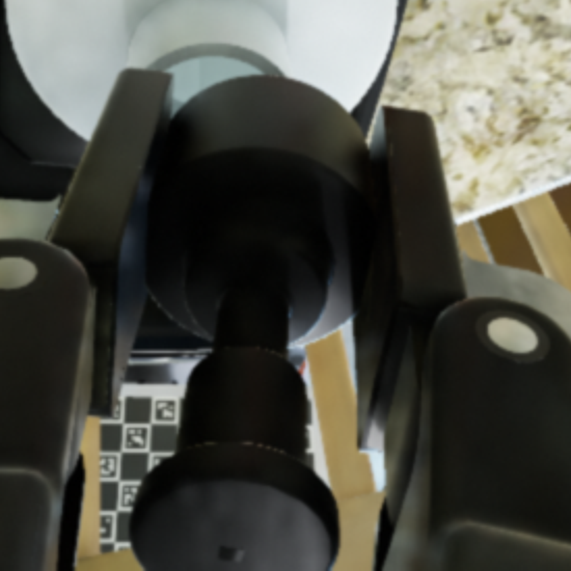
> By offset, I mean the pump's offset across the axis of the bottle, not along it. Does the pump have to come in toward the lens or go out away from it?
in
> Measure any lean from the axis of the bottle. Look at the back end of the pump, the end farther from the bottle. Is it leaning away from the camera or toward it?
Toward it
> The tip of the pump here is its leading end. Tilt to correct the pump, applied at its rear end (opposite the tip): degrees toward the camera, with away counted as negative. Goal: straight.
-7.4°
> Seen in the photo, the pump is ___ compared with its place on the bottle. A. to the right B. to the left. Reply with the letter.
A
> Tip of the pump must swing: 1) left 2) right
1
